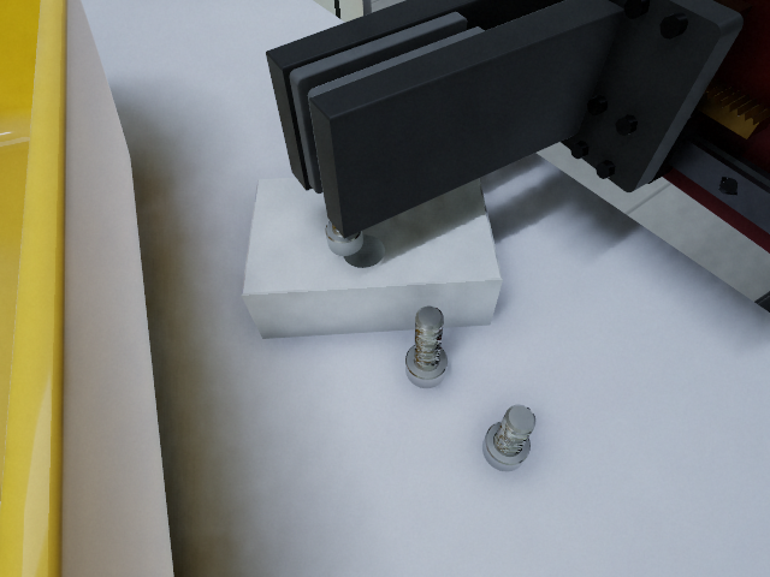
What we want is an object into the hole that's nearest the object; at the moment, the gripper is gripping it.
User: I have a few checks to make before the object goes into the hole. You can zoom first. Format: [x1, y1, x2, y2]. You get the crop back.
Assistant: [290, 190, 420, 320]
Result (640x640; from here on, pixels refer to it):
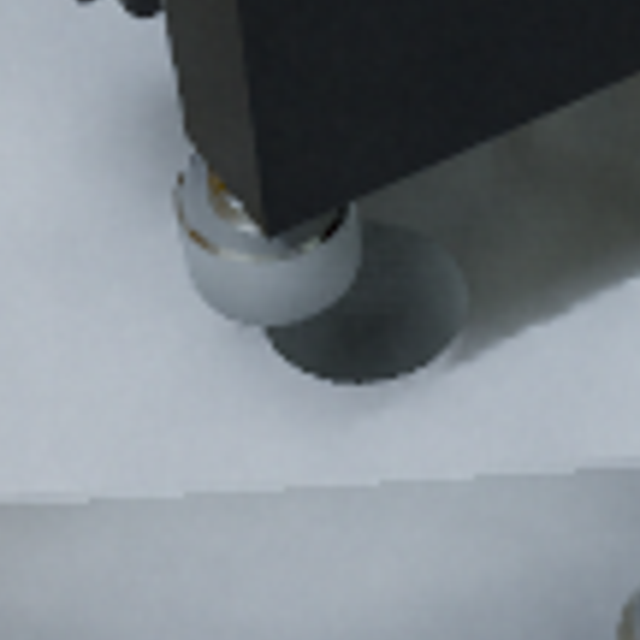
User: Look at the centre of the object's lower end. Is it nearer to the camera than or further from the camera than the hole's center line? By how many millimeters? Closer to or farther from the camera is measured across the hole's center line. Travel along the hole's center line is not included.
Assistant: 2.1 mm further
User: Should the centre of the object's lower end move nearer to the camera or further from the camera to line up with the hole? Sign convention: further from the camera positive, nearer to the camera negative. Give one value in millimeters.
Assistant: -2.1
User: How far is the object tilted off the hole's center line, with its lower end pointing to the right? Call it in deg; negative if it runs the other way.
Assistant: 0
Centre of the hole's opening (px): (363, 301)
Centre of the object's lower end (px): (274, 262)
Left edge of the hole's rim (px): (258, 314)
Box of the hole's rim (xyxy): [258, 221, 467, 384]
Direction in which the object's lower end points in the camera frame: [0.03, 0.55, 0.83]
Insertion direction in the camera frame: [0.03, 0.57, 0.82]
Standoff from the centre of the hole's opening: 1.2 mm
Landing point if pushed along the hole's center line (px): (277, 277)
